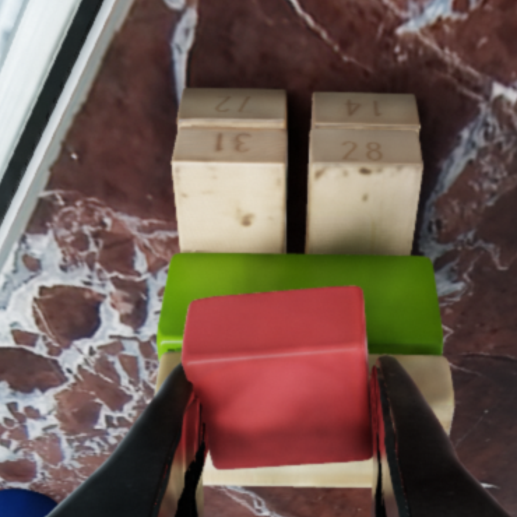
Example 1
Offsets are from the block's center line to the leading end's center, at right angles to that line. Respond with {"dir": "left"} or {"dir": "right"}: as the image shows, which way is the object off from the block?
{"dir": "left"}

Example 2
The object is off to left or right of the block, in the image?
Left

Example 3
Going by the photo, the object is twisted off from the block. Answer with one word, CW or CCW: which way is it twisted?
CCW

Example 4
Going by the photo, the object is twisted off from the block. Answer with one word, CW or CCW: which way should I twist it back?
CW

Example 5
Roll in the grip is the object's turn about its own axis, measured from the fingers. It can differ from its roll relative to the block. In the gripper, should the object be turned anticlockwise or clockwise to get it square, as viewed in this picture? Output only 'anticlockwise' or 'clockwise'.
clockwise

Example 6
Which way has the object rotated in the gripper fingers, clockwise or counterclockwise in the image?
Counterclockwise

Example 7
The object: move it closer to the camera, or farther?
Farther

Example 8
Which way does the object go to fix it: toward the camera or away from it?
Away from the camera, 30.0 mm.
